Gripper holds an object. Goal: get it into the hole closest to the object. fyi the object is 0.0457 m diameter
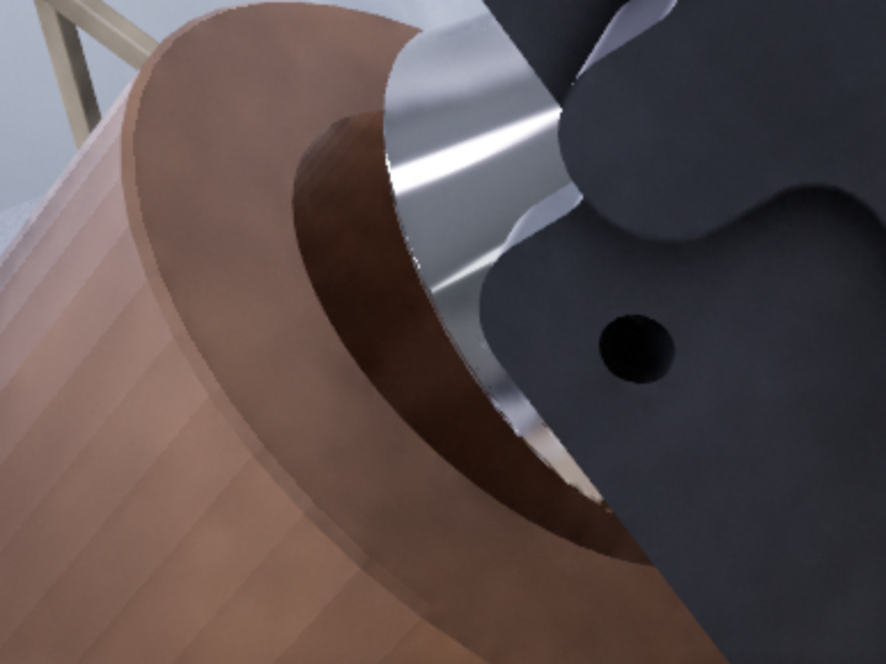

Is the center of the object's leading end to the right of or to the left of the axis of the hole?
Left
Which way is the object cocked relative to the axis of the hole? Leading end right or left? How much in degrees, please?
Left, 16°
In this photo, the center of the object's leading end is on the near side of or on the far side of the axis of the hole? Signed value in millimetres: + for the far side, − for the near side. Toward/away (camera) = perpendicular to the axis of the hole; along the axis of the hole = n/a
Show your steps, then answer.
Leading end at [567, 270], hole at [542, 321]
Gap along the axis ≈ 8.6 mm
Pushed straight in, it lands at [506, 338]
Its miss has a component of 37.1 px to the near side
Scale that way ≈ 5.91 px/mm
Offset = 37.1 / 5.91 = 6.3 mm
Final answer: -6.3
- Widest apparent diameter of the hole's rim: 591 px
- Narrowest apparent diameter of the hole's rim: 293 px
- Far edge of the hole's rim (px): [626, 227]
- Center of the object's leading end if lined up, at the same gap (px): [602, 255]
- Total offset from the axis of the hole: 6.4 mm
